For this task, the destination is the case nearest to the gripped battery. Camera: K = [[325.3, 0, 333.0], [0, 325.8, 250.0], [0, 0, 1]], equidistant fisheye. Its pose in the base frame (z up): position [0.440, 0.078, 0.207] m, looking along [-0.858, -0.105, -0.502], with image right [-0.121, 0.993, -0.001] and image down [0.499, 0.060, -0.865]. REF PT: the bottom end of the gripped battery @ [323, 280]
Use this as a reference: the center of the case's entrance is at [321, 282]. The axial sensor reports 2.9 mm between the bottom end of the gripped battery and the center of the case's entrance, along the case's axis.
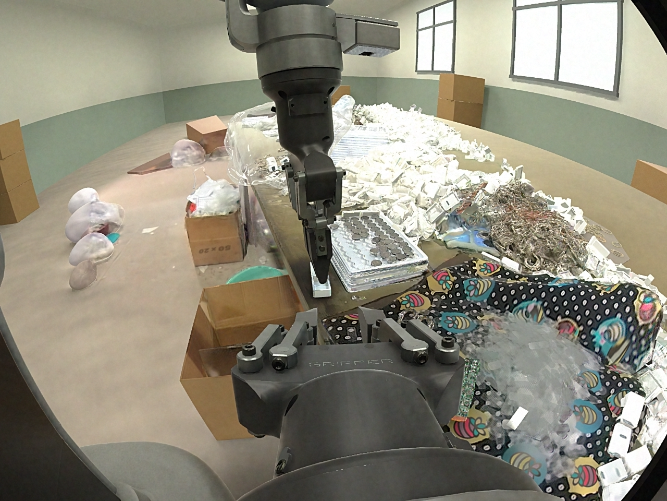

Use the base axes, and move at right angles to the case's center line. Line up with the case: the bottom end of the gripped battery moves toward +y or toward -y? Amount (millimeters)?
2.4 mm -y
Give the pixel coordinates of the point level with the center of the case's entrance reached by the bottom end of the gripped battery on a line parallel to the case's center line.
[323, 282]
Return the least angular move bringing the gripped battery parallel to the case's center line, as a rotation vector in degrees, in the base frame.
[-7, 6, 0]
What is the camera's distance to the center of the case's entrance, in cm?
33.6 cm
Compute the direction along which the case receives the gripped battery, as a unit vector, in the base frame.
[0.00, 0.00, -1.00]
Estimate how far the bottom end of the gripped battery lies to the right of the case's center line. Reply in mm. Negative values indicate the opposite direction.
2.3
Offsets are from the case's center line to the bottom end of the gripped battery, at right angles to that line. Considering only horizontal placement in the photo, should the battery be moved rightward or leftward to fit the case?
It should be moved leftward.
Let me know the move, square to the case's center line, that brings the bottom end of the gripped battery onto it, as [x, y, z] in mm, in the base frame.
[-0.6, -2.4, 0.0]
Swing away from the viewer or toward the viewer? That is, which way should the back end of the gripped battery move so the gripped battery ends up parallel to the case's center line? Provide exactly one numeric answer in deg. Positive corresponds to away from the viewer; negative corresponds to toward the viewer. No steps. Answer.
-7.1
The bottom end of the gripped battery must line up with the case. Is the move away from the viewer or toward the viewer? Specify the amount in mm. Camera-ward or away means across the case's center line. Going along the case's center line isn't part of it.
1.0 mm away
